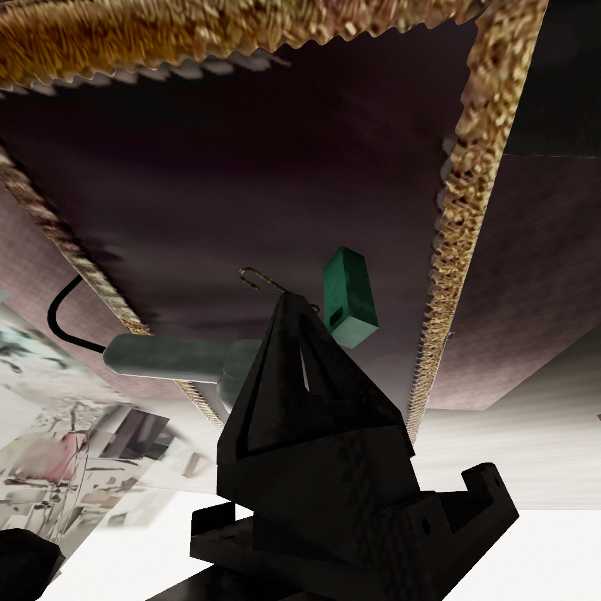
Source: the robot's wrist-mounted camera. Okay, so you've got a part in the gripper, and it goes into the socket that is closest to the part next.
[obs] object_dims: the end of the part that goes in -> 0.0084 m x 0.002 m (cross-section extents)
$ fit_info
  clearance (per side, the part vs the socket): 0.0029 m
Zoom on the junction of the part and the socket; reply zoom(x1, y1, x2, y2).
zoom(290, 270, 390, 370)
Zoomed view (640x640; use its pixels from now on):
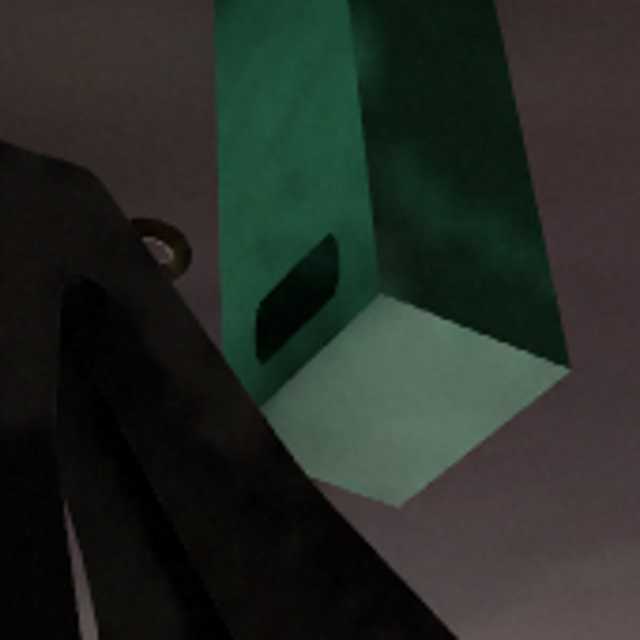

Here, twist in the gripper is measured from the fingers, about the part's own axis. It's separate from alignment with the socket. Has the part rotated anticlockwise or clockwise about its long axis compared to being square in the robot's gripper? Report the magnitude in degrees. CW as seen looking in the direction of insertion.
1 degree clockwise

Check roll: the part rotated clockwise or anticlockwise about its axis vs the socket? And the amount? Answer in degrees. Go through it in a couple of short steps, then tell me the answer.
Across its leading end, its midline runs from [161, 290] to [203, 258]
Matched to the socket, that would run from [161, 291] to [203, 257]
So it's rolled about 2° clockwise
So: 2 degrees clockwise

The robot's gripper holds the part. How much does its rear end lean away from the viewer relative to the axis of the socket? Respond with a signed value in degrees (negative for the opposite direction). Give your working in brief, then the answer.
Leading end at [182, 274]
10 mm back along its center line: [96, 220]
If it were straight, that would be at [86, 237]
The difference has a component of 1.8 px toward the viewer
At about 3.63 px/mm, that's 1.8 / 3.63 = 0.5 mm
Its rear end leans asin(0.5 / 10) = 3° that way, so its leading end points away from the viewer
So: -3

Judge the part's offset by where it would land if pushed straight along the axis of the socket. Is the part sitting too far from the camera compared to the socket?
Yes

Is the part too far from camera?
Yes

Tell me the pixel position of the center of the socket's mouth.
[295, 298]

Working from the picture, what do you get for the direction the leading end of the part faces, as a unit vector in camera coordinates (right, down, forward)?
[0.80, 0.50, 0.35]

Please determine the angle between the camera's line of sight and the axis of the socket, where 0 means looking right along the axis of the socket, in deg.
64

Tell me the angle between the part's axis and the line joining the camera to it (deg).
65

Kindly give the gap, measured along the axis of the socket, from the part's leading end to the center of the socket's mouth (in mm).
10.5

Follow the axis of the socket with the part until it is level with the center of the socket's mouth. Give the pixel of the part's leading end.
[279, 312]

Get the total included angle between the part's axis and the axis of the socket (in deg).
10
